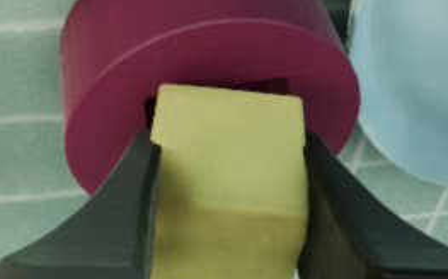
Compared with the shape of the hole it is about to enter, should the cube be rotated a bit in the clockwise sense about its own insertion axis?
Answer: No

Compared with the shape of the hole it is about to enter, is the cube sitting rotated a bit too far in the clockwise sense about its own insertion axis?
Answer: Yes

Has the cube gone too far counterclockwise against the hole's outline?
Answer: No

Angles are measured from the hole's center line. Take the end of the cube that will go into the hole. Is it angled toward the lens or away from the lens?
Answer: Away from the lens

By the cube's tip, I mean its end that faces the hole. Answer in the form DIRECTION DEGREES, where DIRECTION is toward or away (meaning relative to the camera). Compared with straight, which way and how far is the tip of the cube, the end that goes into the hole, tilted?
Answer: away 4

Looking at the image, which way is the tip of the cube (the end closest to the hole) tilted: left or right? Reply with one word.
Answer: right

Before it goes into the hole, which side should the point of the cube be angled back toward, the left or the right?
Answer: It should be angled back toward the left.

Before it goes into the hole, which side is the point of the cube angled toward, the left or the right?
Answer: It's angled toward the right.

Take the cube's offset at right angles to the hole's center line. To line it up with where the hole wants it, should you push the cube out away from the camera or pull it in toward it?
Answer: Push out

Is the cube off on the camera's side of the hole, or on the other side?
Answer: the camera's side

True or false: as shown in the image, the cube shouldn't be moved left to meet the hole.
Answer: False

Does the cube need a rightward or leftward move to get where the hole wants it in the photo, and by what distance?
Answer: Leftward, 2 mm
